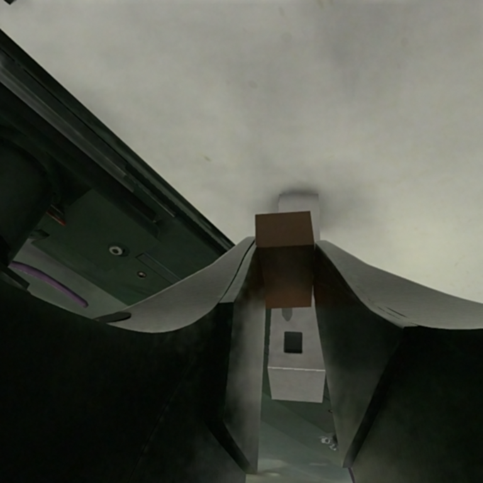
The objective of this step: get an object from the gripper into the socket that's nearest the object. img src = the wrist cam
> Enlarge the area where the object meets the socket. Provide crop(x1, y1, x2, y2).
crop(230, 250, 370, 390)
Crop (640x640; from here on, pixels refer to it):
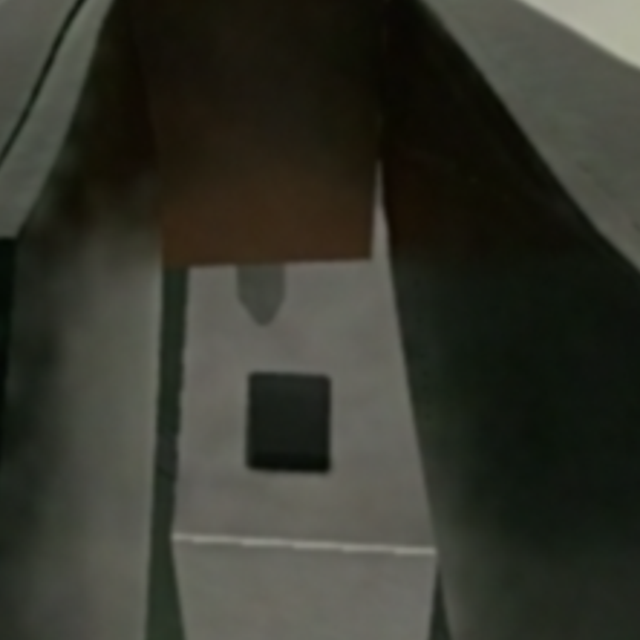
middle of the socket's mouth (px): (288, 421)
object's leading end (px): (262, 307)
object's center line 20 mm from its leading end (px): (256, 183)
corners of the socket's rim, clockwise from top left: (247, 371), (331, 374), (331, 474), (243, 470)
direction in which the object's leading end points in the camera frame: [0.11, 0.64, 0.76]
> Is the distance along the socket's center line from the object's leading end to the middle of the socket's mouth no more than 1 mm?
no
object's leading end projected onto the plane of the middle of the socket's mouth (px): (269, 474)
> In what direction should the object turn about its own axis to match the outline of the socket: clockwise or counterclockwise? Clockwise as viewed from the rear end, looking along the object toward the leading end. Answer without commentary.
clockwise
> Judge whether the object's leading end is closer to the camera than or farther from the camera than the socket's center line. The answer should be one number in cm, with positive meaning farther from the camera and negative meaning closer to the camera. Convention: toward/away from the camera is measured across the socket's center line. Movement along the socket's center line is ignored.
-0.58
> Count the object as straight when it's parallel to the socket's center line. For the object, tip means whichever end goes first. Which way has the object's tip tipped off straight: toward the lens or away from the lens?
Away from the lens, by 3°.
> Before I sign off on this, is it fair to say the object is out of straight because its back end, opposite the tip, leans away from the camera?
No
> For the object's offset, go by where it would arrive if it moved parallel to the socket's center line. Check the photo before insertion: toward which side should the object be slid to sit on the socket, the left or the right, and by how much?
The right, 2.1 mm
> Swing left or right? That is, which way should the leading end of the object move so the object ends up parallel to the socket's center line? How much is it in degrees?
0°
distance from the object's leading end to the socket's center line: 0.62 cm
